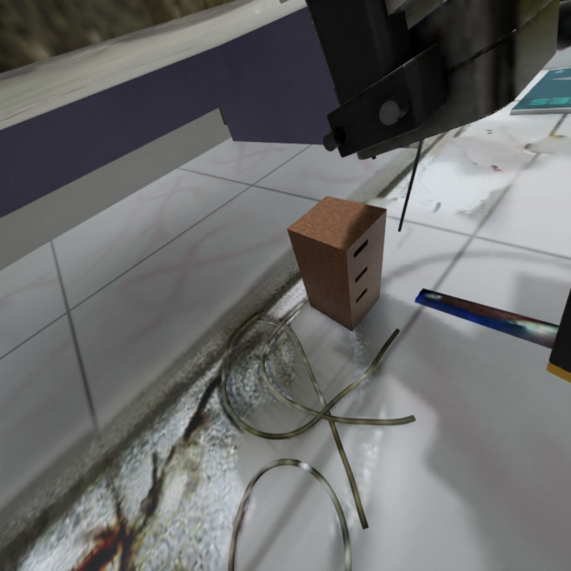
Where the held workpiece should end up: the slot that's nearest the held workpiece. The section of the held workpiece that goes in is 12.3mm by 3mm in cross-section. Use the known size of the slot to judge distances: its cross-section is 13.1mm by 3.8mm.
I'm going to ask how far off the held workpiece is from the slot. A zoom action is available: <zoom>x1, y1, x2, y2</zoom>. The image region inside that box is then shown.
<zoom>300, 160, 570, 430</zoom>
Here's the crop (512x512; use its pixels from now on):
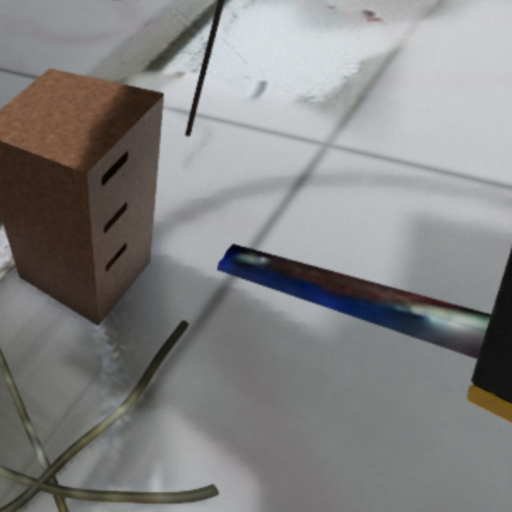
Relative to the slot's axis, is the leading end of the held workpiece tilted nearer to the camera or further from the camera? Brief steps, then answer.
If it were straight, the held workpiece would be seen about 81° from end-on
It's seen about 74° from end-on
Its rear end leans 81 - 74 = 7° nearer to the camera, so its leading end points further from the camera
=> Further
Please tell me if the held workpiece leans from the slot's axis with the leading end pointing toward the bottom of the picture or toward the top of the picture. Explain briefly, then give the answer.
Leading end at [224, 256]
30 mm back along its center line: [365, 299]
If it were straight, that would be at [358, 312]
The difference has a component of 14.8 px toward the top of the picture
At about 4.52 px/mm, that's 14.8 / 4.52 = 3.3 mm
Its rear end leans asin(3.3 / 30) = 6° that way, so its leading end points toward the bottom of the picture
=> Down
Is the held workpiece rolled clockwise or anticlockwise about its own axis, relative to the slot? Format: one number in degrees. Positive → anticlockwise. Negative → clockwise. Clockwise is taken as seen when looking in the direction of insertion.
-15
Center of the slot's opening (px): [115, 217]
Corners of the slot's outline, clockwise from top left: [127, 200], [127, 208], [103, 234], [103, 227]
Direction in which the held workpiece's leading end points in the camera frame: [-0.64, -0.29, 0.71]
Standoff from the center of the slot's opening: 32.1 mm
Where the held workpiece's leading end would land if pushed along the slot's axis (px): [119, 212]
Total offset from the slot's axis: 2.3 mm
